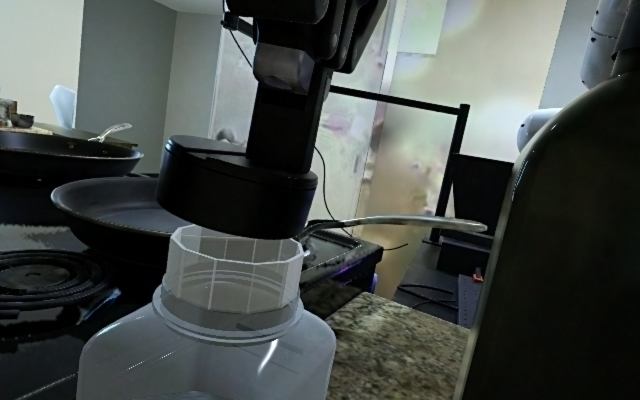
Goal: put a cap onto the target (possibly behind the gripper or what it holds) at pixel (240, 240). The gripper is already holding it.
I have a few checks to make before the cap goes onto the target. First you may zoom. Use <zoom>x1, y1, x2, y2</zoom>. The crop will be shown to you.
<zoom>120, 80, 440, 400</zoom>
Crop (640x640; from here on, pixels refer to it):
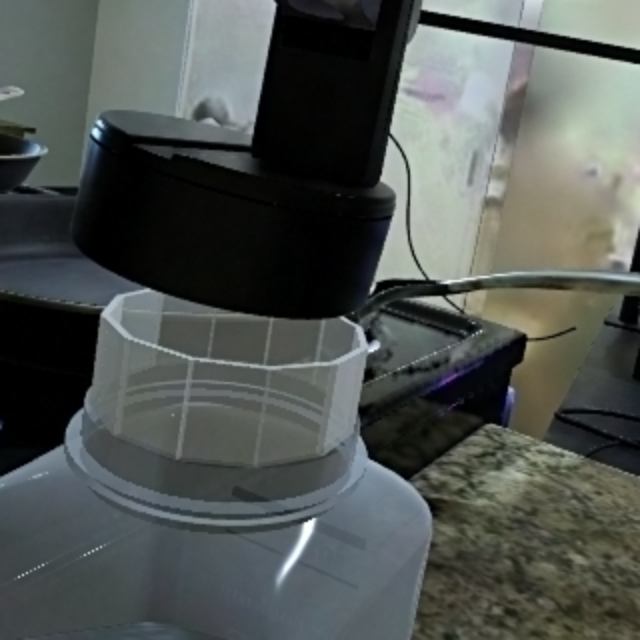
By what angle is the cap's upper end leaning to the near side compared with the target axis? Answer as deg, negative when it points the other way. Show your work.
If it were straight, the cap would be seen about 77° from end-on
It's seen about 74° from end-on
Its upper end leans 77 - 74 = 3° to the near side, so its bottom points to the far side
Answer: 3
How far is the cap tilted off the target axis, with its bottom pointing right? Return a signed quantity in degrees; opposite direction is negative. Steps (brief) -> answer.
Bottom at (225, 262)
10 mm back along its center line: (238, 211)
If it were straight, that would be at (232, 210)
The difference has a component of 5.8 px right
At about 5.51 px/mm, that's 5.8 / 5.51 = 1.1 mm
Its upper end leans asin(1.1 / 10) = 6° that way, so its bottom points left
Answer: -6
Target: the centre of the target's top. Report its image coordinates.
(240, 321)
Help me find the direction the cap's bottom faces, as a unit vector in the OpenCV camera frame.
[-0.28, 0.94, 0.18]
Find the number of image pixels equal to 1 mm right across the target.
5.4
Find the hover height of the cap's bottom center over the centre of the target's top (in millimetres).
10.3 mm
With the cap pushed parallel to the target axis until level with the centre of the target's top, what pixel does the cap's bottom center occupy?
(217, 314)
